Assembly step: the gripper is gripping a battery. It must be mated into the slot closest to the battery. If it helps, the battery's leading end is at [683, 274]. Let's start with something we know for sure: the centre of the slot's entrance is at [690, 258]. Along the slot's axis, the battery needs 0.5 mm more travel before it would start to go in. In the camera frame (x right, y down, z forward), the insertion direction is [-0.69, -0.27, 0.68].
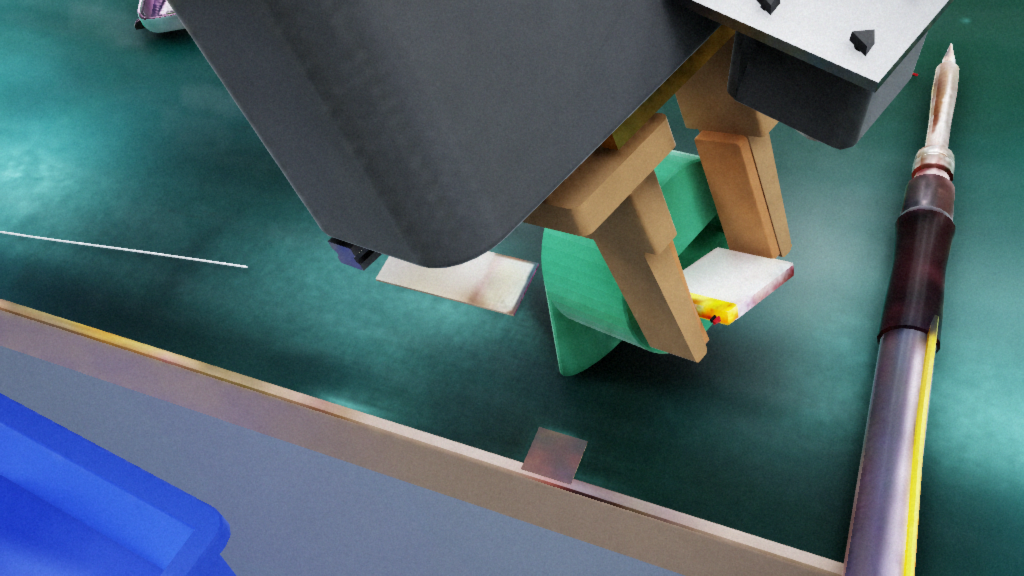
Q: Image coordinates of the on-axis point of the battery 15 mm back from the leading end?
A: [736, 290]

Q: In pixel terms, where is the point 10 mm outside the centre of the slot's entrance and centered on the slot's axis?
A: [724, 269]

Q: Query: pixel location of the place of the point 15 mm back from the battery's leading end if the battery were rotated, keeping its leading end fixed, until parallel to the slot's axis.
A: [736, 291]

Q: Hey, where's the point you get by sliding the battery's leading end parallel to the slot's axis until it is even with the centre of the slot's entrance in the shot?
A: [681, 273]

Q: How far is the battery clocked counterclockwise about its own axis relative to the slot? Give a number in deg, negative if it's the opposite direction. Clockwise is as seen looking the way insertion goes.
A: -17

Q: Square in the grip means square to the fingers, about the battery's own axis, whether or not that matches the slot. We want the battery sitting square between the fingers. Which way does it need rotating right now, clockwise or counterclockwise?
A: It needs rotating counterclockwise, by 17°.

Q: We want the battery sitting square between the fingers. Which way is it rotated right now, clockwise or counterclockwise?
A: Right now it's rotated clockwise, by 17°.

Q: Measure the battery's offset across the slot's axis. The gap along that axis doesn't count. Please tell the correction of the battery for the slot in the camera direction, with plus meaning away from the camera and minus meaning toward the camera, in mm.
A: +1.3 mm

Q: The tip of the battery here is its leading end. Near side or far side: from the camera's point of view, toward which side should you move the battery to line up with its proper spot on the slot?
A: Far side

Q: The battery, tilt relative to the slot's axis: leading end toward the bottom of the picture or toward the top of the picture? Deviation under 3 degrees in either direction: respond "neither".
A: neither

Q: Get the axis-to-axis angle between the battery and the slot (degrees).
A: 1
